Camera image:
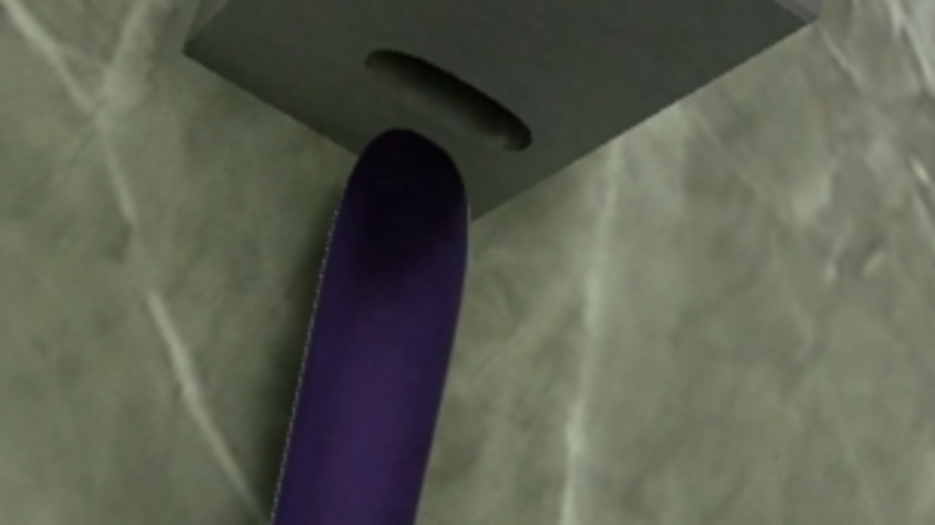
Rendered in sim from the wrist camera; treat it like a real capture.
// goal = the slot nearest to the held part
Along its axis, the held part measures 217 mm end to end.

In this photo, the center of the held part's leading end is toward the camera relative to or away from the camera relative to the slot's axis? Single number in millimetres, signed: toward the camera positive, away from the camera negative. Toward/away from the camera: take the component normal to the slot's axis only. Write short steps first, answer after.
Leading end at (422, 141), slot at (449, 101)
Gap along the axis ≈ 4.6 mm
Pushed straight in, it lands at (432, 110)
Its miss has a component of 12.8 px away from the camera
Scale that way ≈ 4.98 px/mm
Offset = 12.8 / 4.98 = 2.6 mm
Answer: -2.6

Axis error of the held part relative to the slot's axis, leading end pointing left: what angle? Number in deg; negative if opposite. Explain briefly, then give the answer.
Leading end at (422, 141)
30 mm back along its center line: (374, 357)
If it were straight, that would be at (352, 364)
The difference has a component of 19.4 px right
At about 9.15 px/mm, that's 19.4 / 9.15 = 2.1 mm
Its rear end leans asin(2.1 / 30) = 4° that way, so its leading end points left
Answer: 4

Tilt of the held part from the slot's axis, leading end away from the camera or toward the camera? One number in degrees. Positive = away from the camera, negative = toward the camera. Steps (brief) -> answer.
Leading end at (422, 141)
30 mm back along its center line: (374, 357)
If it were straight, that would be at (352, 364)
The difference has a component of 11.4 px toward the camera
At about 3.9 px/mm, that's 11.4 / 3.9 = 2.9 mm
Its rear end leans asin(2.9 / 30) = 6° that way, so its leading end points away from the camera
Answer: 6
